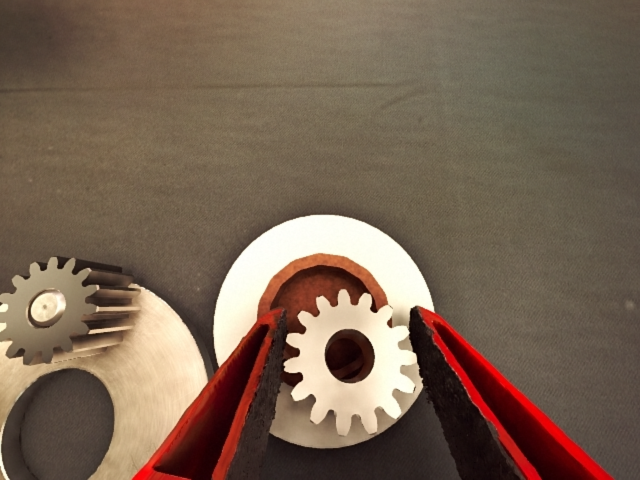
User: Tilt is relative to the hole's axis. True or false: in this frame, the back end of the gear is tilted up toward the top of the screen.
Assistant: True
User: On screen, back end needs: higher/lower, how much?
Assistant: Lower, 12.6°
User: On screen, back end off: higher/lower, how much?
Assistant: Higher, 12.6°
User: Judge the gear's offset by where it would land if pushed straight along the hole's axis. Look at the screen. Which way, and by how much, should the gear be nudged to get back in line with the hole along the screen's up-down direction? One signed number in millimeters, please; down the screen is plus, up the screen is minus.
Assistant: -14 mm
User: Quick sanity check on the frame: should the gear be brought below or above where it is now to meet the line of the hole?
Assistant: Above
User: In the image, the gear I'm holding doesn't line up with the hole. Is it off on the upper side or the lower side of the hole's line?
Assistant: lower
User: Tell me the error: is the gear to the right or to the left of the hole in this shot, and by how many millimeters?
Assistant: To the right, 9 millimeters
